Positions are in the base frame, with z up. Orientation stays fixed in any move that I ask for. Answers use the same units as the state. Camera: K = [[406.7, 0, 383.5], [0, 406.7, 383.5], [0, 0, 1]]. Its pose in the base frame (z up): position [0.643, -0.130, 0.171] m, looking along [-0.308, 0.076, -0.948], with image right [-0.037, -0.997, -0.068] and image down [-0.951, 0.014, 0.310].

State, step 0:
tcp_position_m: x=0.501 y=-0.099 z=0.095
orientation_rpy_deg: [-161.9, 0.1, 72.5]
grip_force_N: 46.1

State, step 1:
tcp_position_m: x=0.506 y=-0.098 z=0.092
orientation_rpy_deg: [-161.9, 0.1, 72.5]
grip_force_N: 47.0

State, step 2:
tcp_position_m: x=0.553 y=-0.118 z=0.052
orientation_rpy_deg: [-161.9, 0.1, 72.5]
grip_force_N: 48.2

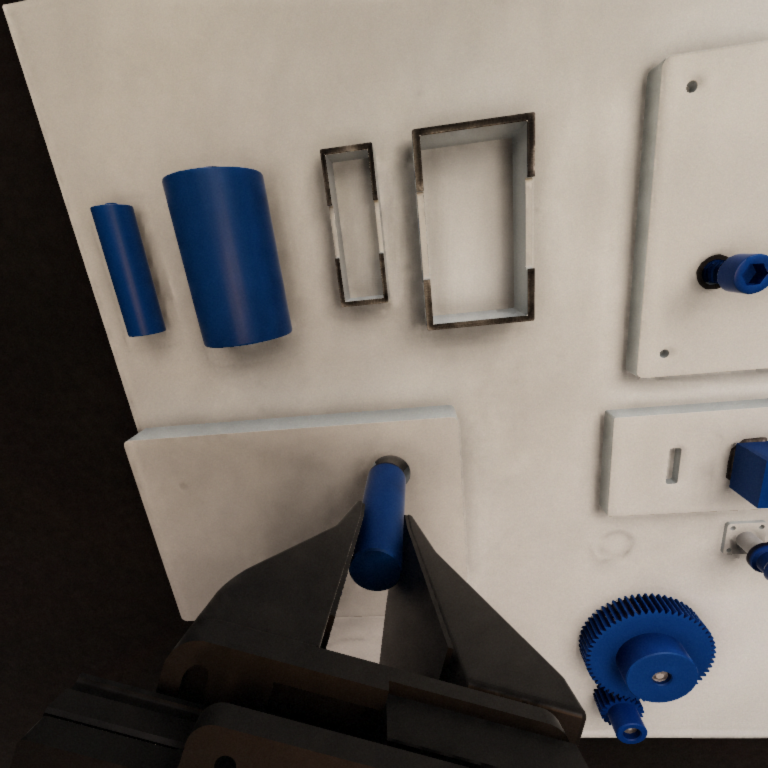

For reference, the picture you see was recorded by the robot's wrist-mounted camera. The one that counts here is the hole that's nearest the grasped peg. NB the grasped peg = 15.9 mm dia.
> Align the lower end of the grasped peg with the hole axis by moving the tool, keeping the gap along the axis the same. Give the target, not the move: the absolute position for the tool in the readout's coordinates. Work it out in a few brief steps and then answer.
Now at x=0.553 y=-0.118 z=0.052
Move by x=-0.004 y=-0.001 z=0.000
x: 0.553 - 0.004 = 0.549
y: -0.118 - 0.001 = -0.119
z: 0.052 + 0.000 = 0.052
So: x=0.549 y=-0.119 z=0.052
